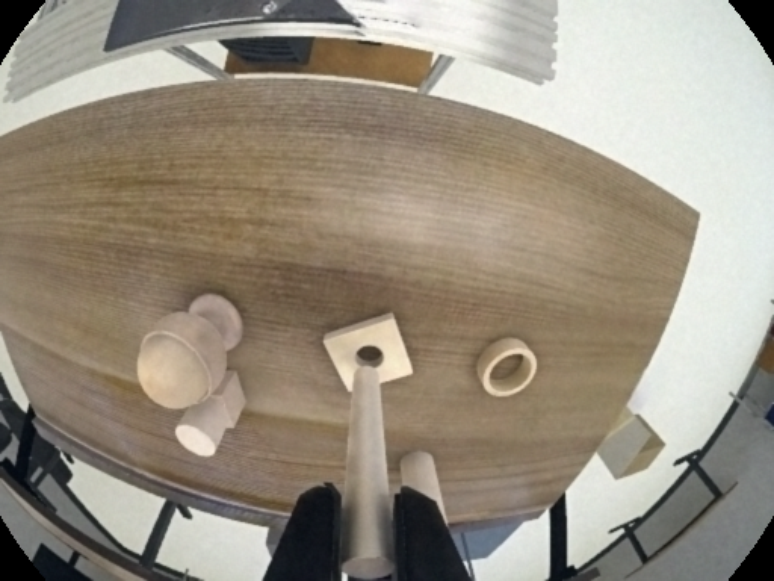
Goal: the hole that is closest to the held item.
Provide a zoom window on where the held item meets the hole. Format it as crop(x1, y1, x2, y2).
crop(270, 330, 440, 500)
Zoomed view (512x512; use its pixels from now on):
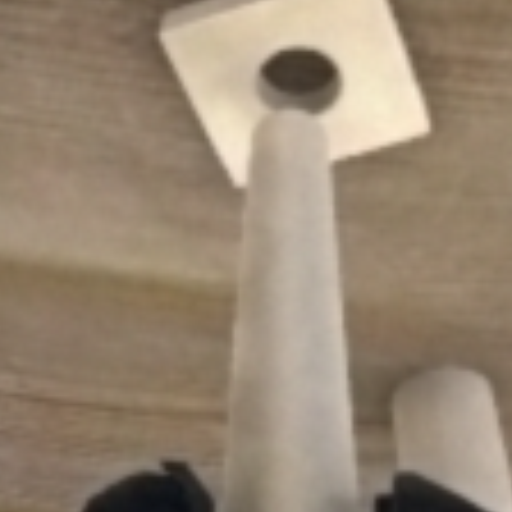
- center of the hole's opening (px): (298, 84)
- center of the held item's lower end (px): (289, 142)
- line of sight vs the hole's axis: 33.4°
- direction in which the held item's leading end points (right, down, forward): [-0.07, -0.19, 0.98]
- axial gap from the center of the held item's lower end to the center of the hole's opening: 17.5 mm
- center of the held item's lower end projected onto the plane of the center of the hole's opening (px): (289, 92)
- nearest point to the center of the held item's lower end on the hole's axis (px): (299, 134)
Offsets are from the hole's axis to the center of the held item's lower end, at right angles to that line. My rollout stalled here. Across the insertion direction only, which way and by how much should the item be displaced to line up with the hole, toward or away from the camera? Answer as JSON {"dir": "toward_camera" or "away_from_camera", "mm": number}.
{"dir": "toward_camera", "mm": 2.0}
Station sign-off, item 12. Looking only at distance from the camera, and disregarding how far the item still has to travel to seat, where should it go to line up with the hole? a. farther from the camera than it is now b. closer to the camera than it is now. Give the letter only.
b
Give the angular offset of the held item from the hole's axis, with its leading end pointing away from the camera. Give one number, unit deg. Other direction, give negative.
9.8
